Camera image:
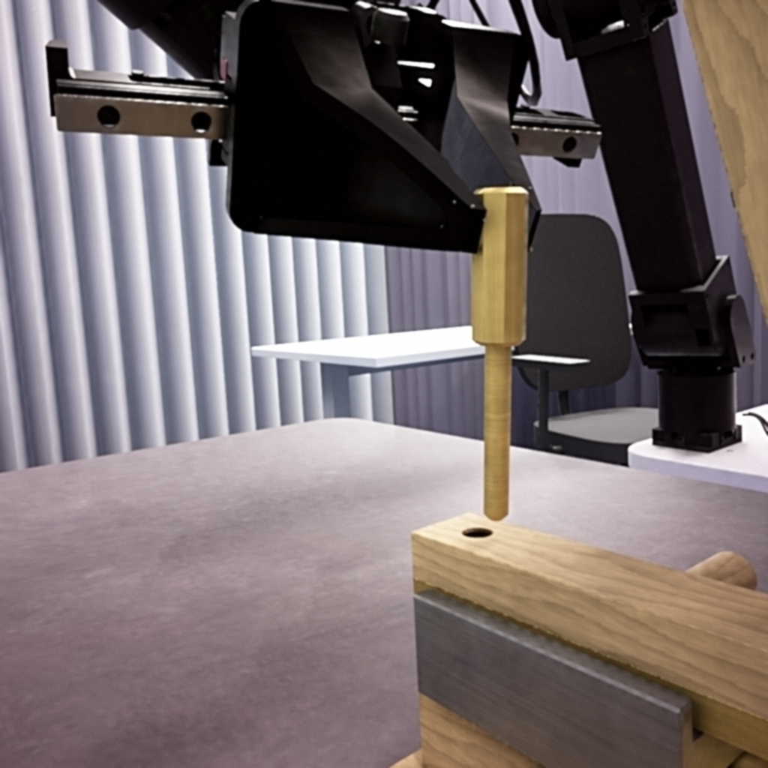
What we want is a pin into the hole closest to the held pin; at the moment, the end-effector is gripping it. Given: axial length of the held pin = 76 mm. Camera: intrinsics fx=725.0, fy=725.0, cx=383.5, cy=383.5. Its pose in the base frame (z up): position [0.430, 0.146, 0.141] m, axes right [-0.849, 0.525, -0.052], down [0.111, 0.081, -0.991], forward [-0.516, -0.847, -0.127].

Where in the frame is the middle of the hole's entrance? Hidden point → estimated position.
(477, 532)
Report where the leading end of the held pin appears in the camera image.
(495, 518)
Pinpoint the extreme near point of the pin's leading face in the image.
(496, 523)
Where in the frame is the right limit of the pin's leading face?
(508, 519)
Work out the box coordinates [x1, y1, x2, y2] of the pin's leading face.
[483, 514, 508, 523]
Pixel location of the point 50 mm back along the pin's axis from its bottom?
(498, 308)
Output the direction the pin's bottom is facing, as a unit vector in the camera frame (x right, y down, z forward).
[0.02, 0.98, 0.19]
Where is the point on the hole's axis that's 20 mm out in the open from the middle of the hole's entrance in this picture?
(474, 454)
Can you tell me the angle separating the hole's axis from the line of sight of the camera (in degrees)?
71°
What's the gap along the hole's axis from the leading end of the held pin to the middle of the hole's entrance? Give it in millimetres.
5.9 mm
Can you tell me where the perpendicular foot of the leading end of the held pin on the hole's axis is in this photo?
(476, 509)
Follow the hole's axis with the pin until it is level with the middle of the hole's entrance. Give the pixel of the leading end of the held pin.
(496, 542)
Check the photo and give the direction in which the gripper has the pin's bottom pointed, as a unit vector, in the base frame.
[0.00, -0.07, -1.00]
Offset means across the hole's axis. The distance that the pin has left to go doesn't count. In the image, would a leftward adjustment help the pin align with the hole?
Yes
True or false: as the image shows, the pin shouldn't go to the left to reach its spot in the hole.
False
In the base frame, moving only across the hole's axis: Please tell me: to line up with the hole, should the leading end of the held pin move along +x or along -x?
-x
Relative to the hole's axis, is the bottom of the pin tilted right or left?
Left
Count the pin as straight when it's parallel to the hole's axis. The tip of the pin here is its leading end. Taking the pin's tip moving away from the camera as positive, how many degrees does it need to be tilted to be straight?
-3°
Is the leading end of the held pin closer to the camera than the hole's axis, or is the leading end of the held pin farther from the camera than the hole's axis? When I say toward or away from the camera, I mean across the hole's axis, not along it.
Closer
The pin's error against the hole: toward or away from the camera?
Toward
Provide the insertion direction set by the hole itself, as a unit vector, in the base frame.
[0.00, 0.00, -1.00]
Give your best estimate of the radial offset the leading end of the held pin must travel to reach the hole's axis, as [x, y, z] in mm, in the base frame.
[-1.0, -8.5, 0.0]
